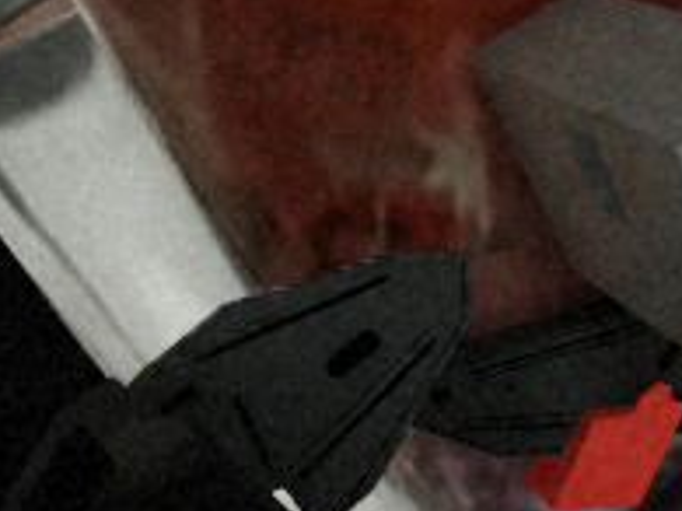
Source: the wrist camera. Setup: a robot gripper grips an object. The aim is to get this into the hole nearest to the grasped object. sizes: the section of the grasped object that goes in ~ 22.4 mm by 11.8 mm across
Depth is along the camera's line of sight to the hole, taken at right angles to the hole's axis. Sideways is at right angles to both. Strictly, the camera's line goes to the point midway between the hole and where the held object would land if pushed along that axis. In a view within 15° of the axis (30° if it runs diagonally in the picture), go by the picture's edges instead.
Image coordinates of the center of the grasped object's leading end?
[459, 257]
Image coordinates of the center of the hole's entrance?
[596, 173]
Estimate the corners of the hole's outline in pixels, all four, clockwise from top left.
[559, 119], [592, 135], [632, 227], [599, 208]
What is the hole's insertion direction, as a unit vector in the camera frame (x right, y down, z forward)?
[0.81, -0.51, 0.28]
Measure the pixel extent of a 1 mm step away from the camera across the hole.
1.6
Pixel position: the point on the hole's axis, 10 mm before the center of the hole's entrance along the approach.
[556, 201]
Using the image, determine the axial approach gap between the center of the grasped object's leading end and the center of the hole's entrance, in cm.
3.15 cm
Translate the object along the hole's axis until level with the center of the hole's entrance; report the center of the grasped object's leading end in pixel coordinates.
[585, 170]
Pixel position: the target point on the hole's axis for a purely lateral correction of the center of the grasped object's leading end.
[468, 263]
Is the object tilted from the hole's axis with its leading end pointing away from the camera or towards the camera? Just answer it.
away
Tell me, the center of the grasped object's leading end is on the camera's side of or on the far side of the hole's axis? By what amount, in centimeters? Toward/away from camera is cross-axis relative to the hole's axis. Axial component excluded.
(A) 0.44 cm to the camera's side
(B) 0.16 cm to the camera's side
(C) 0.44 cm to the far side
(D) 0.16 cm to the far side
C
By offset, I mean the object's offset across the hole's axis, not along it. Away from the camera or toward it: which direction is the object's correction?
Toward the camera.
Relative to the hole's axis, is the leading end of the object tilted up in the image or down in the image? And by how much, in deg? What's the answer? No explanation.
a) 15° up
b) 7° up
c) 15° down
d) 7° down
b
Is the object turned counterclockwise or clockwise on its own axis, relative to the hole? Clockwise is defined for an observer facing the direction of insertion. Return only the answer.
counterclockwise
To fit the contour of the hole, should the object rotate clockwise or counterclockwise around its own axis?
clockwise
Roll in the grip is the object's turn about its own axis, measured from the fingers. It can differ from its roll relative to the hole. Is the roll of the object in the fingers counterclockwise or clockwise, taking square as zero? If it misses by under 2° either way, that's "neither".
counterclockwise
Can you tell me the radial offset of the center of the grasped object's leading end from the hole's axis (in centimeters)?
0.48 cm
